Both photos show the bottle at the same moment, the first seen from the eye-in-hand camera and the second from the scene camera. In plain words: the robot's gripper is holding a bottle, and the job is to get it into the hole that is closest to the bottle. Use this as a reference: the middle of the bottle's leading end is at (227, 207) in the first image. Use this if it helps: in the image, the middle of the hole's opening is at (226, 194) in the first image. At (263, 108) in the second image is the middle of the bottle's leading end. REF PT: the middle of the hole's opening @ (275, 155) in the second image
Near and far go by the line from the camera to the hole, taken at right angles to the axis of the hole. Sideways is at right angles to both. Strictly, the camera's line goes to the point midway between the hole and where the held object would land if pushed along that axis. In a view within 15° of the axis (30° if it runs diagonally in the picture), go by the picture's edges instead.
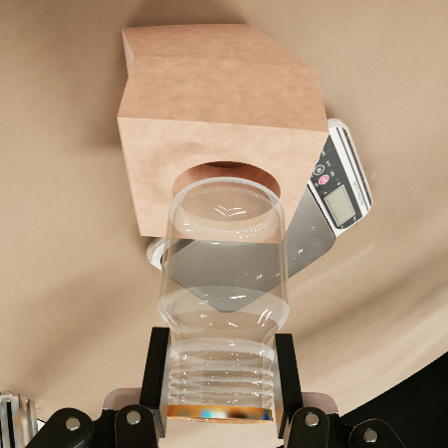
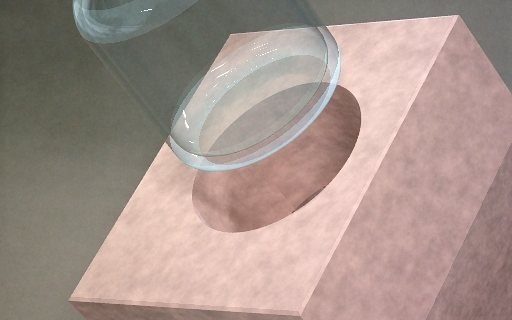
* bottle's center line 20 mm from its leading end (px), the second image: (226, 58)
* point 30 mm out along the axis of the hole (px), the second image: (218, 84)
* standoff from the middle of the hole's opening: 12 mm
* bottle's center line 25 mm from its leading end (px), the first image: (225, 253)
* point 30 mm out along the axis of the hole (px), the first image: (225, 247)
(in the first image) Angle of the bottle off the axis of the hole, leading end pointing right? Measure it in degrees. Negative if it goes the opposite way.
1
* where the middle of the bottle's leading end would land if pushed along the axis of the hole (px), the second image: (285, 136)
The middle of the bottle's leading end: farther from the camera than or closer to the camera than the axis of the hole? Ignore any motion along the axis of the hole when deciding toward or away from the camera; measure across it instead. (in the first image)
closer
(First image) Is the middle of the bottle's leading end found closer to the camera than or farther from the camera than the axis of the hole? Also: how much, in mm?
7 mm closer
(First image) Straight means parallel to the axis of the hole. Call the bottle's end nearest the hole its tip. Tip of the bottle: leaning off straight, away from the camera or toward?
Away
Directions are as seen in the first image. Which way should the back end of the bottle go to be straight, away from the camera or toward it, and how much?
Away from the camera, 3 degrees.
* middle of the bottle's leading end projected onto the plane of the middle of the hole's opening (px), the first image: (227, 187)
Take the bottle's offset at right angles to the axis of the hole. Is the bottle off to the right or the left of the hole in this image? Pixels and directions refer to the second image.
The right
